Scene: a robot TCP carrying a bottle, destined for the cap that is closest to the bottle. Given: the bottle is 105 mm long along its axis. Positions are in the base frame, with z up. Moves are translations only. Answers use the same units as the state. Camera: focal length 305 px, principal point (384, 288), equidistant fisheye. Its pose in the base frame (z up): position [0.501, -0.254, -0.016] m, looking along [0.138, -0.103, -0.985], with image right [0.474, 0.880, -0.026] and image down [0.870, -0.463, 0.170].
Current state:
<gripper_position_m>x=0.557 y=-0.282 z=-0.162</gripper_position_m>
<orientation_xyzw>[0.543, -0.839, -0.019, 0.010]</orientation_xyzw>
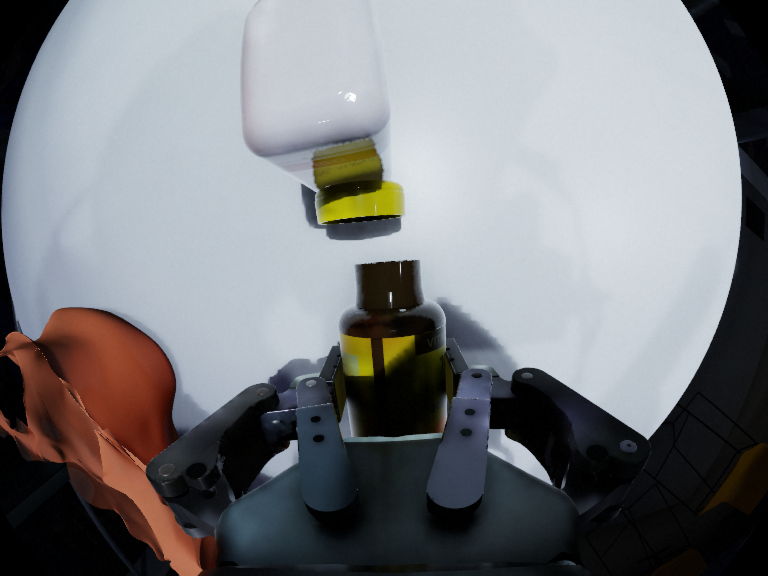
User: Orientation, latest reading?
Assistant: [0.543, -0.839, -0.019, 0.010]

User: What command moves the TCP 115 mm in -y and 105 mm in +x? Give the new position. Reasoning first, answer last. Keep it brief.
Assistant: Now at x=0.557 y=-0.282 z=-0.162
Move by x=0.105 y=-0.115 z=0.000
x: 0.557 + 0.105 = 0.662
y: -0.282 - 0.115 = -0.397
z: -0.162 + 0.000 = -0.162
Answer: x=0.662 y=-0.397 z=-0.162
